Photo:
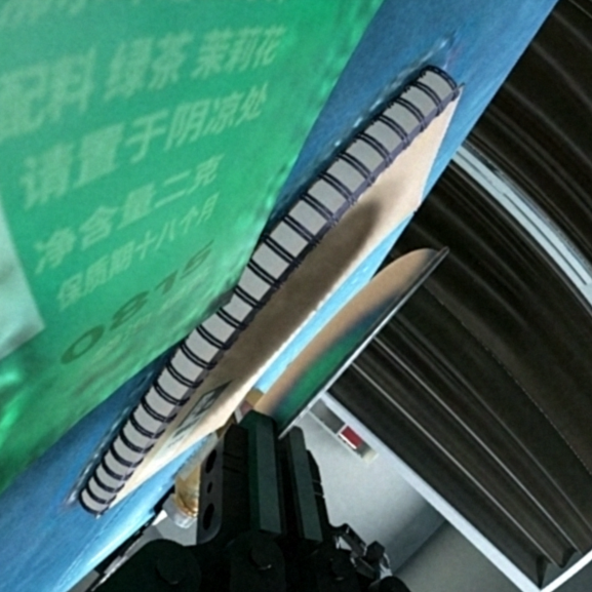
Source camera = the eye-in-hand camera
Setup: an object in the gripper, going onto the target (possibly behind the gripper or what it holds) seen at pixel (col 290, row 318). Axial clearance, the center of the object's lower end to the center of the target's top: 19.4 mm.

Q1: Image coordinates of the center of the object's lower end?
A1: (311, 358)

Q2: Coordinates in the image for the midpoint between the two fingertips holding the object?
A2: (259, 455)

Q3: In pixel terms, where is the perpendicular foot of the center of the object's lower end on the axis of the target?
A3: (321, 347)

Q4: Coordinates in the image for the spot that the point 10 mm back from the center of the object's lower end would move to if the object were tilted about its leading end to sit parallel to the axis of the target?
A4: (328, 374)

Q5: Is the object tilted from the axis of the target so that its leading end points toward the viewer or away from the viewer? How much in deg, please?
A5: Away, 3°

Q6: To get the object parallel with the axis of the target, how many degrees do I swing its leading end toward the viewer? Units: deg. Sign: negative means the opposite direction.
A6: +3

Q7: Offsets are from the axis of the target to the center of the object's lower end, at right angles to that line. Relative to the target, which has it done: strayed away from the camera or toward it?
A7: toward

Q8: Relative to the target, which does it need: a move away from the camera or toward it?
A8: away
